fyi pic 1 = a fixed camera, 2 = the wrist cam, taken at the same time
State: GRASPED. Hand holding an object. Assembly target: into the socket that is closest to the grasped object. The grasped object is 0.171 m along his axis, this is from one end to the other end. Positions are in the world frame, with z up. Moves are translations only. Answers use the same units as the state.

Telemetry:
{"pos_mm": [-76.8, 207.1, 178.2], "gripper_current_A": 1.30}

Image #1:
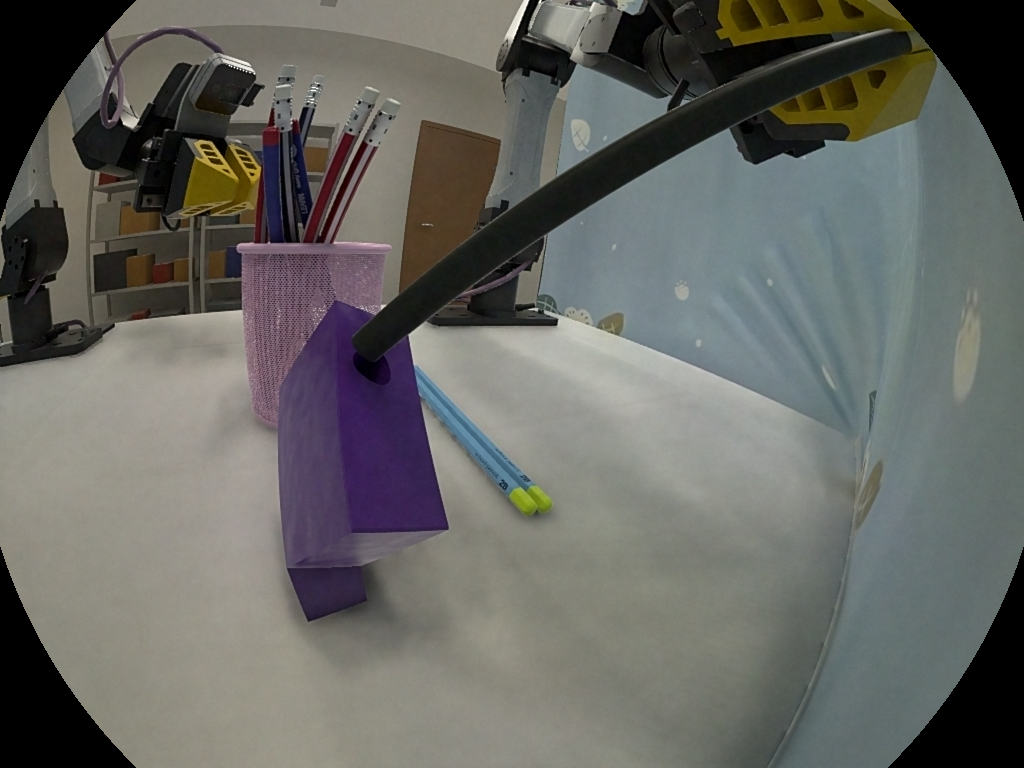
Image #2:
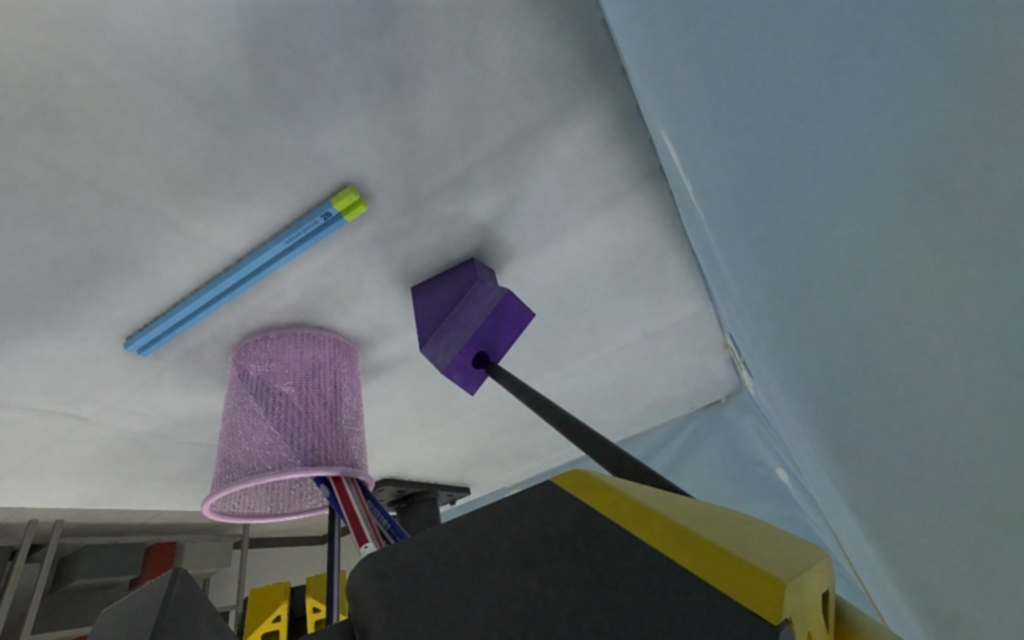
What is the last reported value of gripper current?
1.30 A
